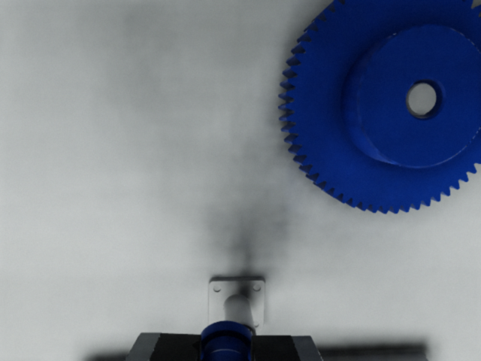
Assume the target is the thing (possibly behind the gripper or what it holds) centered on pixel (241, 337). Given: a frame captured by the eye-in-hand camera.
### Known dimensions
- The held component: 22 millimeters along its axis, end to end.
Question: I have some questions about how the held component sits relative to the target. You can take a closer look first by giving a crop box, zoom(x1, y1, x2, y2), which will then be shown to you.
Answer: zoom(170, 261, 270, 361)
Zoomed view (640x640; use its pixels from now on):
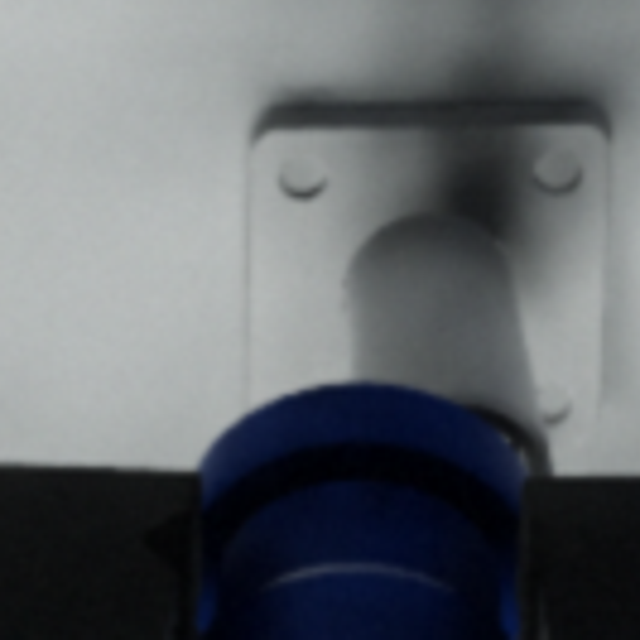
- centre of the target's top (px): (457, 487)
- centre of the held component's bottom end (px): (361, 513)
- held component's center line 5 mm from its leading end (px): (358, 614)
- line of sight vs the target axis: 36°
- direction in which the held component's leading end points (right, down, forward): [-0.01, -0.35, 0.94]
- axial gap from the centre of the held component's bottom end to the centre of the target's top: 1.4 mm
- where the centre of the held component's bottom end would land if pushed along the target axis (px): (360, 491)
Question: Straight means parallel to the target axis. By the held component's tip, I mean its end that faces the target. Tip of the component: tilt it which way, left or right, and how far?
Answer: 5° to the left
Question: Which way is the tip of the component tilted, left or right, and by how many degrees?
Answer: Right, 5 degrees
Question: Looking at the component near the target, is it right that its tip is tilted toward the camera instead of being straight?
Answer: Yes
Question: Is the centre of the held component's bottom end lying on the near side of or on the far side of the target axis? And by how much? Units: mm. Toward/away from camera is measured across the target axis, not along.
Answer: 0.4 mm to the near side
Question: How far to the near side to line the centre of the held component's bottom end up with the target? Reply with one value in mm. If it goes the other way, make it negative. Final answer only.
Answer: -0.4
